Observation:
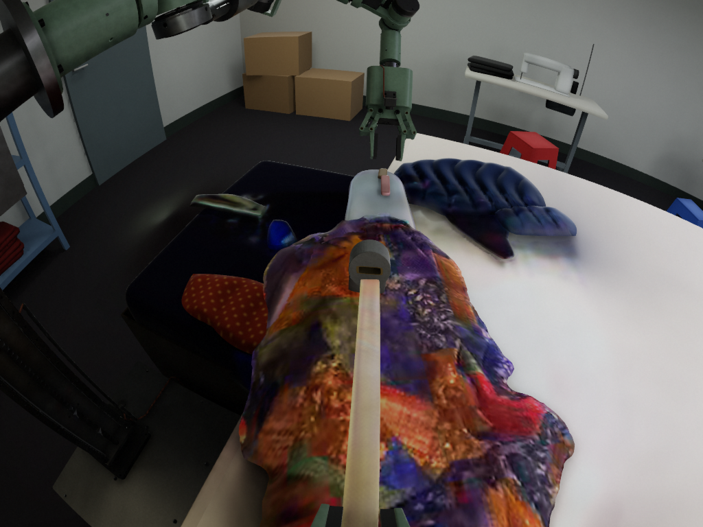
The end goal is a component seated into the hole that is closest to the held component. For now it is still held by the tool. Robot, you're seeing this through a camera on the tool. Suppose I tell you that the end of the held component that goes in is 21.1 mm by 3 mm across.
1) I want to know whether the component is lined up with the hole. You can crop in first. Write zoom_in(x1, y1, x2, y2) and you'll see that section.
zoom_in(330, 230, 430, 330)
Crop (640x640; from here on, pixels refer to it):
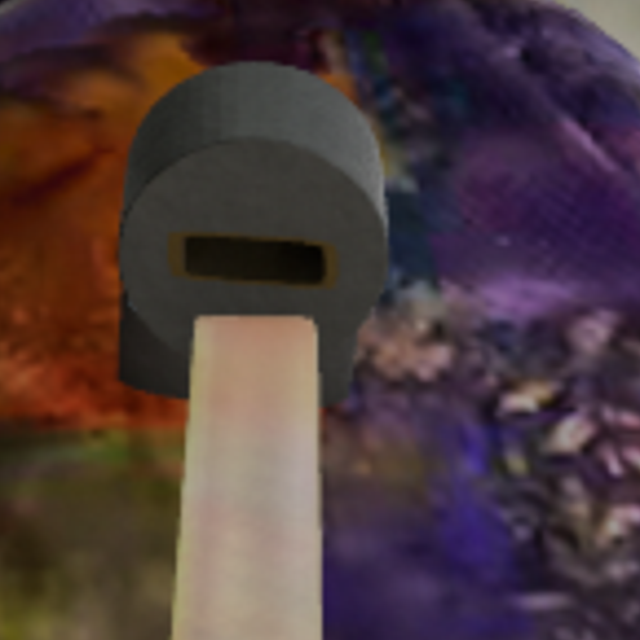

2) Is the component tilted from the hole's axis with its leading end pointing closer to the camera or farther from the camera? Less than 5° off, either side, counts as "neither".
neither

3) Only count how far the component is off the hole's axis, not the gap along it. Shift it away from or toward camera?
Away

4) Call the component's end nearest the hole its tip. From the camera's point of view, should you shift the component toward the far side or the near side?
The far side

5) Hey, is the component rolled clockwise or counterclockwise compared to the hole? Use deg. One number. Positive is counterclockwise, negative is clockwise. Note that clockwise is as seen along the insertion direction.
2.7

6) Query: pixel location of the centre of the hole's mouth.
(253, 259)

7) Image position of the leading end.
(256, 320)

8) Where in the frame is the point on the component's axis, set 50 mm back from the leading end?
(251, 492)

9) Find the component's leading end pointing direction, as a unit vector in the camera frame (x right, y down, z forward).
[0.06, -0.49, 0.87]

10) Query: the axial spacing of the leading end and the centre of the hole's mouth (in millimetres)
29 mm

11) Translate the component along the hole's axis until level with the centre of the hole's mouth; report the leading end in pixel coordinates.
(257, 239)

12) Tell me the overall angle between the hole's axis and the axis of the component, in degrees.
1.0°
